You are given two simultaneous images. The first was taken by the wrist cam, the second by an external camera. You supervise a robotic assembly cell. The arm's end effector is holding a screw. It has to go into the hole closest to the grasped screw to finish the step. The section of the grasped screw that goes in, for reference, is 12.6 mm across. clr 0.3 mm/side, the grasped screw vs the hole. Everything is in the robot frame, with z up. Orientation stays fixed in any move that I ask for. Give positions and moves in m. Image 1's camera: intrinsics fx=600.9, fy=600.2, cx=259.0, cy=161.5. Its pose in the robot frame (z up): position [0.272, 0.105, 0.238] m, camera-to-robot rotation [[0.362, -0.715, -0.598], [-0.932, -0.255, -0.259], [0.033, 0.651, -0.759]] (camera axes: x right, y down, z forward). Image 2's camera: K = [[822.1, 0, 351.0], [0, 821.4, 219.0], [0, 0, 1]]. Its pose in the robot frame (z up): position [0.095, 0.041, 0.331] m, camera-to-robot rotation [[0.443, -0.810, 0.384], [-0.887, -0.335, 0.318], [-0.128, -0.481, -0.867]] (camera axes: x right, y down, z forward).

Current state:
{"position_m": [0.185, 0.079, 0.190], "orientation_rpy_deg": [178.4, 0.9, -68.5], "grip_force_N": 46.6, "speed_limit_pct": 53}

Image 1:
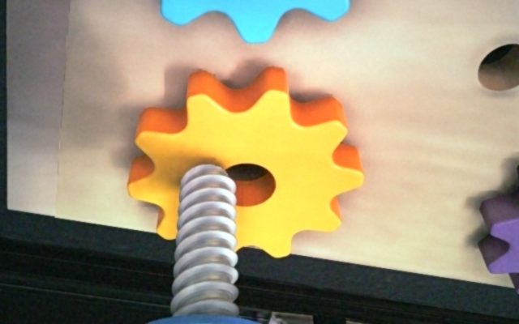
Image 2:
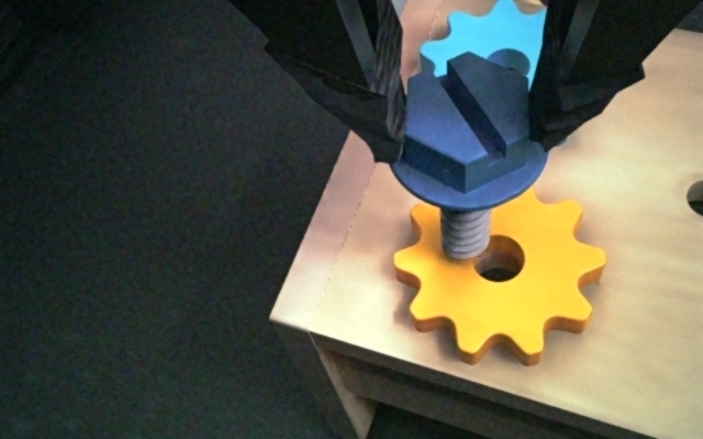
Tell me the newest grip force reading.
46.6 N
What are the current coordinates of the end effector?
[0.185, 0.079, 0.190]
